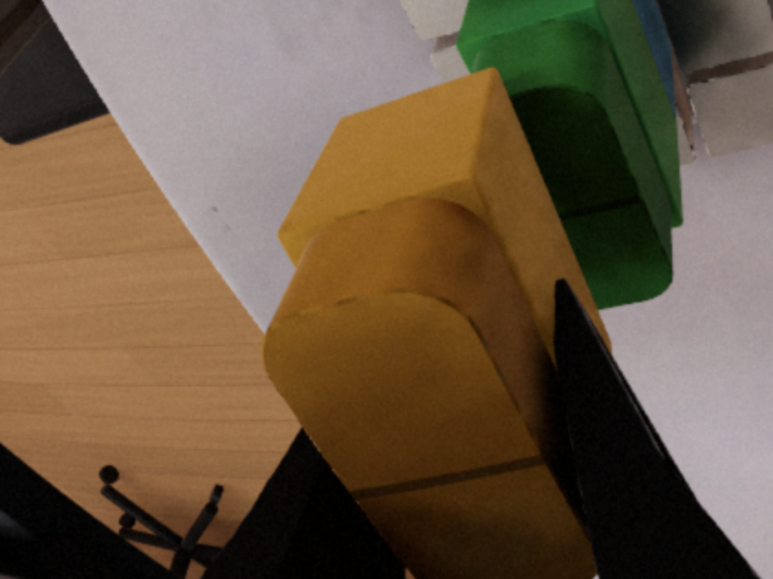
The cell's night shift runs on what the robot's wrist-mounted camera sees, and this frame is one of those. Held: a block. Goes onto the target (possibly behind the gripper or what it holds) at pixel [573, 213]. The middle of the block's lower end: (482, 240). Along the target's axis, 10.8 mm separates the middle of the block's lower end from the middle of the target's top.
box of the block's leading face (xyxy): [337, 64, 612, 379]
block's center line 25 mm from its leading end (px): (468, 326)
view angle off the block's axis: 33°
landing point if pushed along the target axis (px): (489, 199)
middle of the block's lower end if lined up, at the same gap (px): (570, 255)
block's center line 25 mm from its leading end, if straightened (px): (463, 352)

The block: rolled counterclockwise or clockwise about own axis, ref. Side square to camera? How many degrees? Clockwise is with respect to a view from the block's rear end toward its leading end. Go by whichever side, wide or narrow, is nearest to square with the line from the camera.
counterclockwise, 30°

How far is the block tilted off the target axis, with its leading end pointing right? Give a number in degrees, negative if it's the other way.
-1

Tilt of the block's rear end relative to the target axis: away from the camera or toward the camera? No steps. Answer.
toward

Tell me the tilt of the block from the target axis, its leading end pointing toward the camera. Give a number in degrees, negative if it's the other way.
-14
